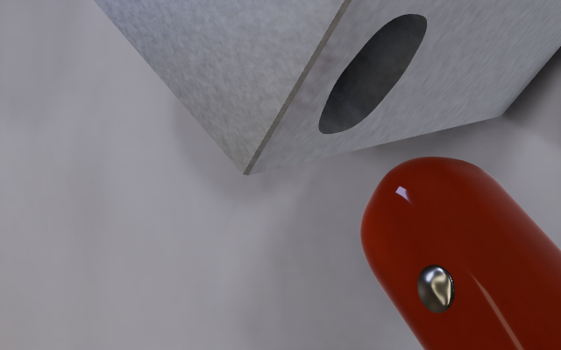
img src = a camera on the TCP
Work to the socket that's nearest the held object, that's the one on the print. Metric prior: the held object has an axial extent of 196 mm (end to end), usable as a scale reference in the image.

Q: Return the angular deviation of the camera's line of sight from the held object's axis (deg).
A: 57

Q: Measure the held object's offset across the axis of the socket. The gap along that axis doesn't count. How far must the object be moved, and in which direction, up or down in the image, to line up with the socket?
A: 8 mm up

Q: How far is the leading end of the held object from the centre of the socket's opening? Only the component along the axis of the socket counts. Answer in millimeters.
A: 13 mm

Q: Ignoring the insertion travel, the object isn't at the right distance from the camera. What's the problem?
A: It's too close to the camera.

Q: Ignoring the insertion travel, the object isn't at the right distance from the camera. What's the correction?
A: Move it farther from the camera.

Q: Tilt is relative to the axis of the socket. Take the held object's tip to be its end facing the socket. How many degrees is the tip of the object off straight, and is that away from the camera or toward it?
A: 19°, away from the camera

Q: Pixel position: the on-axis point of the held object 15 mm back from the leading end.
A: (467, 273)

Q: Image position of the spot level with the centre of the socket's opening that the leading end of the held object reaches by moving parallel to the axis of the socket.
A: (329, 116)

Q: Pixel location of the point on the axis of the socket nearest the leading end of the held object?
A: (441, 141)

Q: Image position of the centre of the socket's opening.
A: (372, 77)

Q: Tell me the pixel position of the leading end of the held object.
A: (395, 182)

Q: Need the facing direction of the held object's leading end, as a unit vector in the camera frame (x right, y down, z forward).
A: [-0.40, -0.65, 0.64]
